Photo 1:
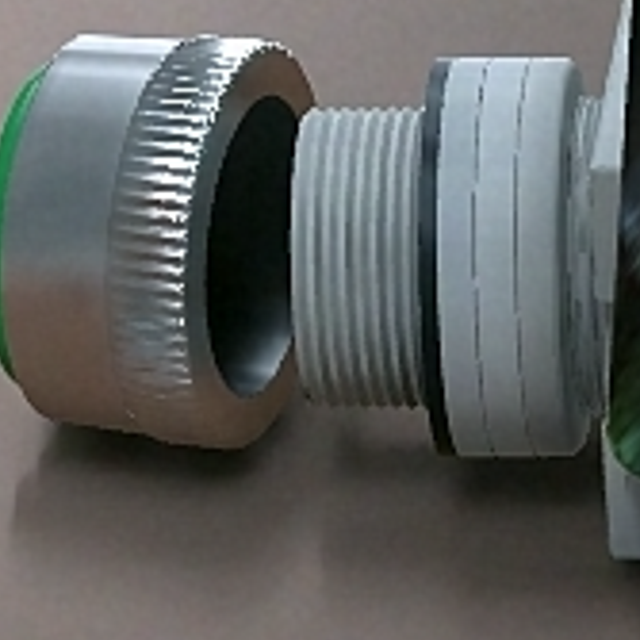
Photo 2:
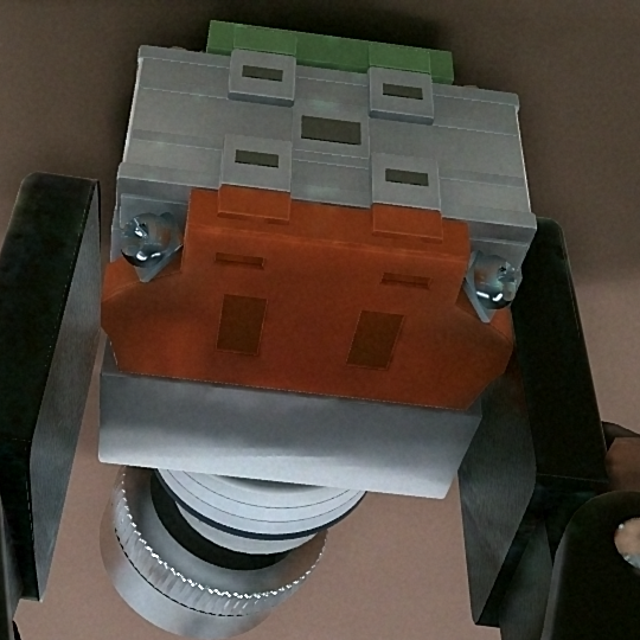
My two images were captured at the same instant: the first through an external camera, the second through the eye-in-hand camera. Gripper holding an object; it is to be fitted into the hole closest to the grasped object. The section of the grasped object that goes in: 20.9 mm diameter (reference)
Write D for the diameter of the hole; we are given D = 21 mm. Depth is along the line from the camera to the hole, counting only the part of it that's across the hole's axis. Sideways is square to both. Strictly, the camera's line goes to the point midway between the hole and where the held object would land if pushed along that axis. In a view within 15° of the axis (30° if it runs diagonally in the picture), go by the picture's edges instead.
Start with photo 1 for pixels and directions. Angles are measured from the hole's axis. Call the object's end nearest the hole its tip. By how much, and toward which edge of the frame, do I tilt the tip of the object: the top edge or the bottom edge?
6° toward the top edge
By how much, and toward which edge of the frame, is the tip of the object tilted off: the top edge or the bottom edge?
6° toward the bottom edge
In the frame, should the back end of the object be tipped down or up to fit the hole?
down
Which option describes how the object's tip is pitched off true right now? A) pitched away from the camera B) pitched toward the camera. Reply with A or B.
B
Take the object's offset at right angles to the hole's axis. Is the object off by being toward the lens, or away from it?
Toward the lens, 1.7 mm.
